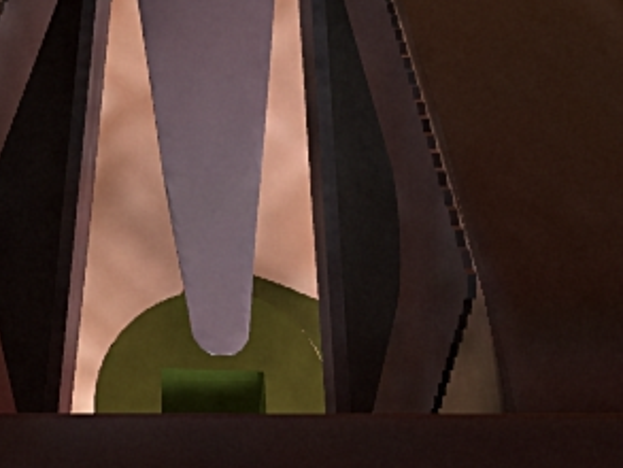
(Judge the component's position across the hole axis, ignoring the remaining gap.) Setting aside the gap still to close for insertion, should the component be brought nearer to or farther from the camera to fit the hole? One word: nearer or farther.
nearer
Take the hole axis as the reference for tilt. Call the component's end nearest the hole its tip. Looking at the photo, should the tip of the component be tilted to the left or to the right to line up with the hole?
To the left.
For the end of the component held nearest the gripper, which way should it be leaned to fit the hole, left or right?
right
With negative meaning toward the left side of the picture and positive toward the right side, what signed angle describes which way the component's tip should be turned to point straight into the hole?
-4°
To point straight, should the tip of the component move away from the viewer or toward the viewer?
away
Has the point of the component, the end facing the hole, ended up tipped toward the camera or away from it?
Toward the camera
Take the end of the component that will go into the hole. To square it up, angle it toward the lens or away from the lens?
Away from the lens
